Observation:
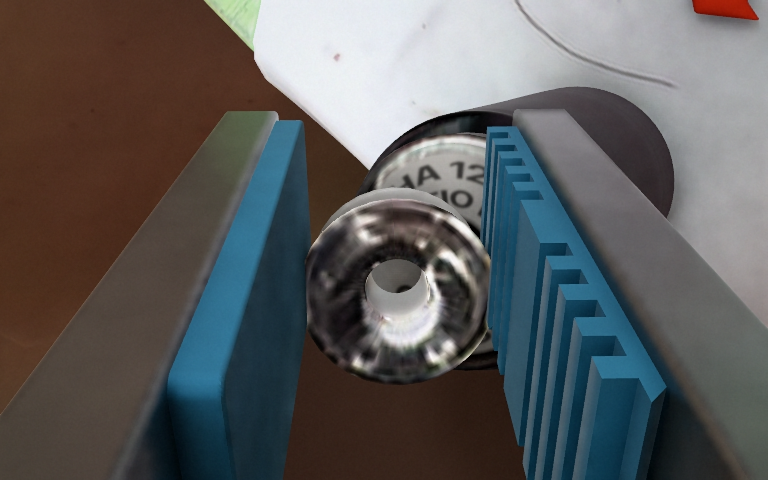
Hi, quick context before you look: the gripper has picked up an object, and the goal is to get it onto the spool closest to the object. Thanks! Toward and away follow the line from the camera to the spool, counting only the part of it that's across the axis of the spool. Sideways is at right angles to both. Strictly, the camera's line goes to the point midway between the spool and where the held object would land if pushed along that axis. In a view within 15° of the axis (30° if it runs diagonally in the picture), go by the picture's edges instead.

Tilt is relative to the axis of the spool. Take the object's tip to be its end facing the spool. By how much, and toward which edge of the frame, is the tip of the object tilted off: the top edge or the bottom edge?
17° toward the top edge

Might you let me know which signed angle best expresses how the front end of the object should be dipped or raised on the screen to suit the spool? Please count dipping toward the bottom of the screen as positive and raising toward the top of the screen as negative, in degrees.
+17°

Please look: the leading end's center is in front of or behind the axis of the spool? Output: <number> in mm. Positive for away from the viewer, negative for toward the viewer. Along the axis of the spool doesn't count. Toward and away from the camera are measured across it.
+4

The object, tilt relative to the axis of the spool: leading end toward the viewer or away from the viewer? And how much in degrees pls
16° away
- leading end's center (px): (396, 269)
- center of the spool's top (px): (452, 255)
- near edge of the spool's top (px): (557, 193)
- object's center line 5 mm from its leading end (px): (396, 282)
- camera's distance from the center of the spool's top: 9.3 cm
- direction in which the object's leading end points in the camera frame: [0.00, -0.27, 0.96]
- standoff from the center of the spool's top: 8 mm
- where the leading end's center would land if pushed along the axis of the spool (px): (417, 257)
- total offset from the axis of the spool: 5 mm
